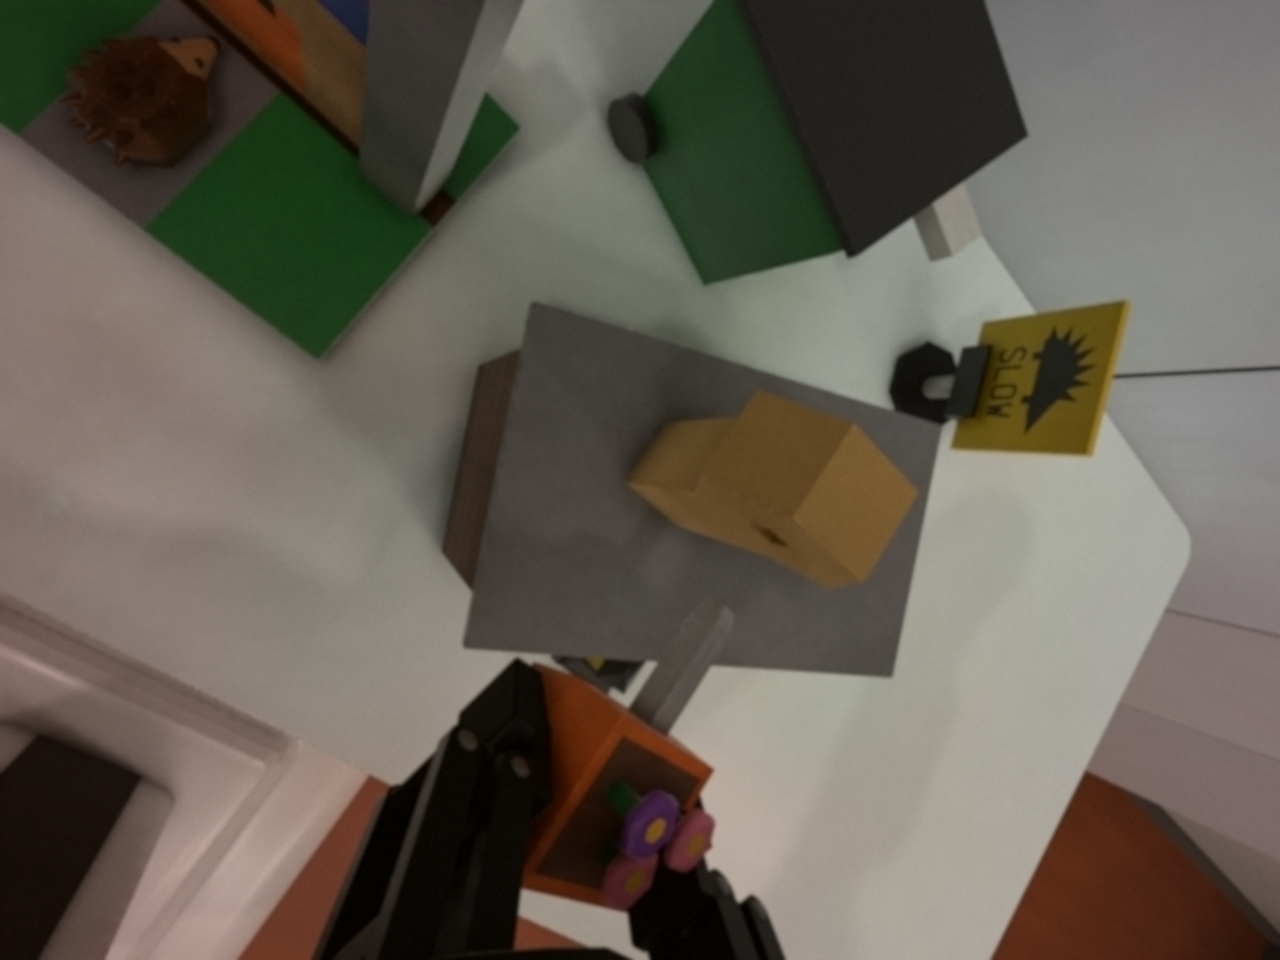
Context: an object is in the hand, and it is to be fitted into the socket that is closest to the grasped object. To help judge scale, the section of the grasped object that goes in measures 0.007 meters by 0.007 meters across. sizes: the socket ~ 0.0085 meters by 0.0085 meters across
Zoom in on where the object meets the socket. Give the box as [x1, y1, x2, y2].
[600, 400, 940, 740]
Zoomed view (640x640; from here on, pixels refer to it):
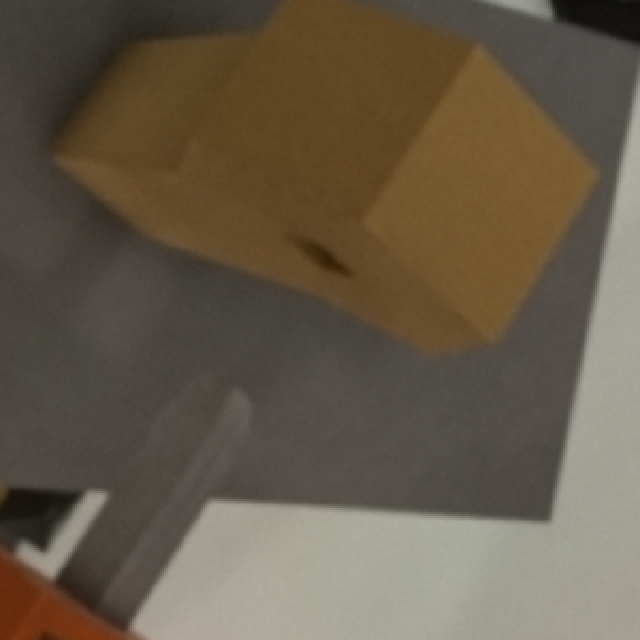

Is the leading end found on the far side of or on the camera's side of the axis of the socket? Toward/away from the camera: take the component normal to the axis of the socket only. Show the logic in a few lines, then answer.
Leading end at (231, 386), socket at (318, 254)
Gap along the axis ≈ 22.0 mm
Pushed straight in, it lands at (336, 225)
Its miss has a component of 34.8 px towards the camera
Scale that way ≈ 2.01 px/mm
Offset = 34.8 / 2.01 = 17.3 mm
So: camera's side

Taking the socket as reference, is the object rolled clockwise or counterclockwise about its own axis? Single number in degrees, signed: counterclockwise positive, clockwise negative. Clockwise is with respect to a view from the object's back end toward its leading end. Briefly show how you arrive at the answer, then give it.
Across its leading end, its midline runs from (213, 377) to (248, 395)
Matched to the socket, that would run from (218, 381) to (244, 391)
So it's rolled about 19° clockwise
So: -19

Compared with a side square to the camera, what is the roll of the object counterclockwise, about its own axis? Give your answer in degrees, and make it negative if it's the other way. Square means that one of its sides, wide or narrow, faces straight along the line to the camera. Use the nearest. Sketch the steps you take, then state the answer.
Across its leading end, its midline runs from (213, 377) to (248, 395)
Square to the camera, that would run from (211, 373) to (251, 400)
So it's rolled about 36° counterclockwise
So: 36

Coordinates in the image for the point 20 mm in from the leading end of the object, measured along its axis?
(130, 542)

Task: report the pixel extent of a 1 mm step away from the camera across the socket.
1.8

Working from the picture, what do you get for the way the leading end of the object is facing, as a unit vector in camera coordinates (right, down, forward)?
[0.57, -0.79, 0.22]

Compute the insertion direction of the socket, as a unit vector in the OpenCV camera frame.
[0.57, -0.80, 0.19]

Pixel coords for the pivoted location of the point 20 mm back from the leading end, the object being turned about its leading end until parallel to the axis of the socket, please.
(129, 541)
